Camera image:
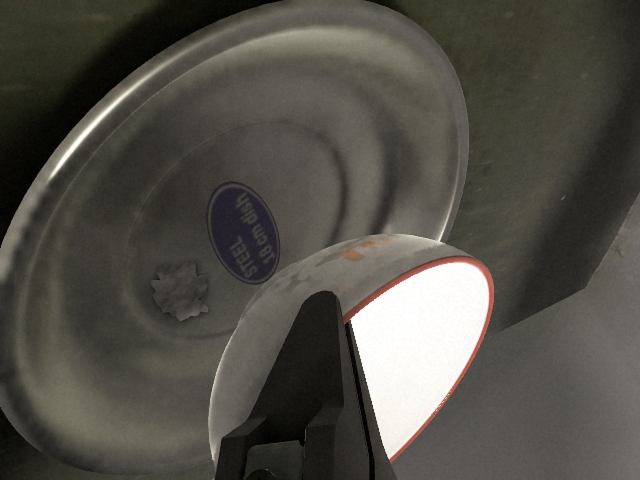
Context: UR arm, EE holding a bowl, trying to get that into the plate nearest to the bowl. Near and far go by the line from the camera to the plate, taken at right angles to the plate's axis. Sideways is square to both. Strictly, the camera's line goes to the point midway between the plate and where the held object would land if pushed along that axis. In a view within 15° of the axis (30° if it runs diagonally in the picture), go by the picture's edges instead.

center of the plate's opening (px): (287, 278)
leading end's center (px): (292, 313)
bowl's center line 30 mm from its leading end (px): (359, 380)
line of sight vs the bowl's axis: 57 degrees
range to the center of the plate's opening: 17.2 cm
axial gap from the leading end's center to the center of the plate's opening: 10 mm
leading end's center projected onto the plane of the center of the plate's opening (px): (274, 294)
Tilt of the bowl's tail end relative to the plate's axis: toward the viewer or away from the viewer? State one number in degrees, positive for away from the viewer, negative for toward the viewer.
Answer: 1
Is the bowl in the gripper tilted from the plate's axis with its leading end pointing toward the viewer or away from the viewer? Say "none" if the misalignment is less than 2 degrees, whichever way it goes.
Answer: none
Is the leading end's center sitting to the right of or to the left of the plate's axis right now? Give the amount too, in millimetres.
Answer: left, 6 mm
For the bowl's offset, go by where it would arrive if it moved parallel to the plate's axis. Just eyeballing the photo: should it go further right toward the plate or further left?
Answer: It should go further right.
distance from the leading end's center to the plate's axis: 6 mm
